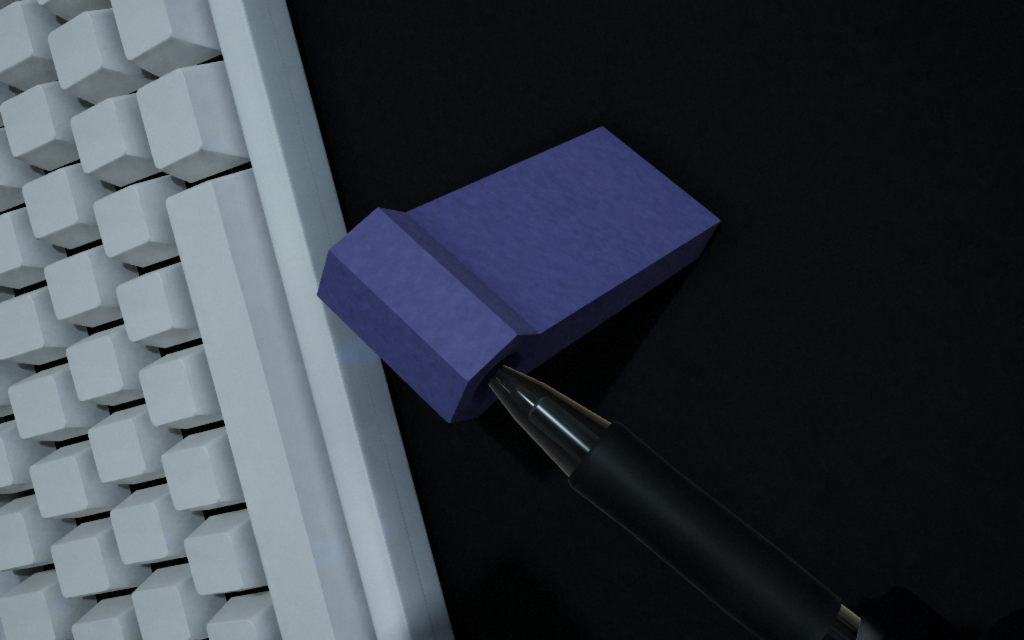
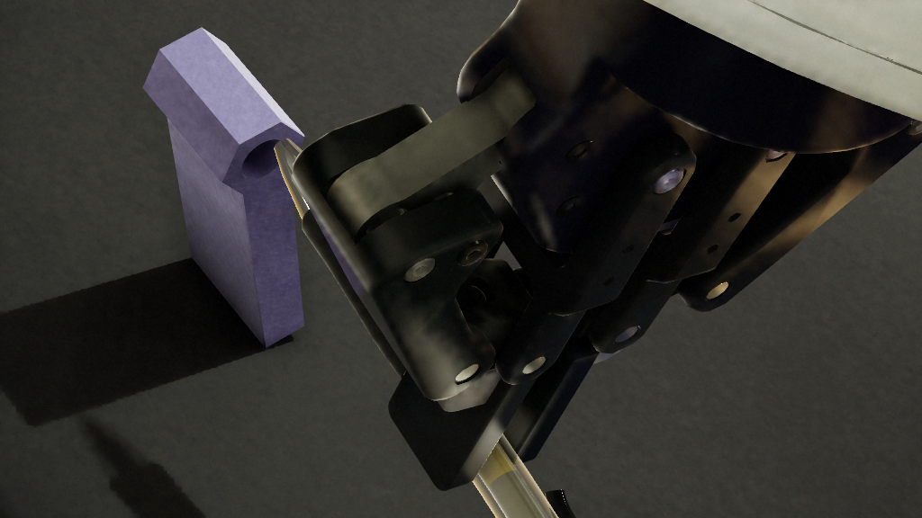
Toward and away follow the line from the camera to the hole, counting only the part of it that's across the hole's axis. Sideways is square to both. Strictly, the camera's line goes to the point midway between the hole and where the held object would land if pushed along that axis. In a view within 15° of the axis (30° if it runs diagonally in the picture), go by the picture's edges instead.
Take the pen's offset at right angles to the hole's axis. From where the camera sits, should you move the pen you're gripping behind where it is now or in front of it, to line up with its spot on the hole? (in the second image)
Behind
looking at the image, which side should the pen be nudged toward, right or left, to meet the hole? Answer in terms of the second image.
left
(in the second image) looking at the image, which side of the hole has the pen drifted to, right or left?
right
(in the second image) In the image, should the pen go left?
Yes
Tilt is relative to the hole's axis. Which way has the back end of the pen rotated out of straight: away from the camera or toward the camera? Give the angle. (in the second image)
Away from the camera, 8°
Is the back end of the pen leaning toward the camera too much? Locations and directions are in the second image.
No
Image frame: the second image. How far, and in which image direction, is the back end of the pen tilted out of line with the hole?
6° to the left
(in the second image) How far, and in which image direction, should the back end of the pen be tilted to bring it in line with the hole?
6° to the right
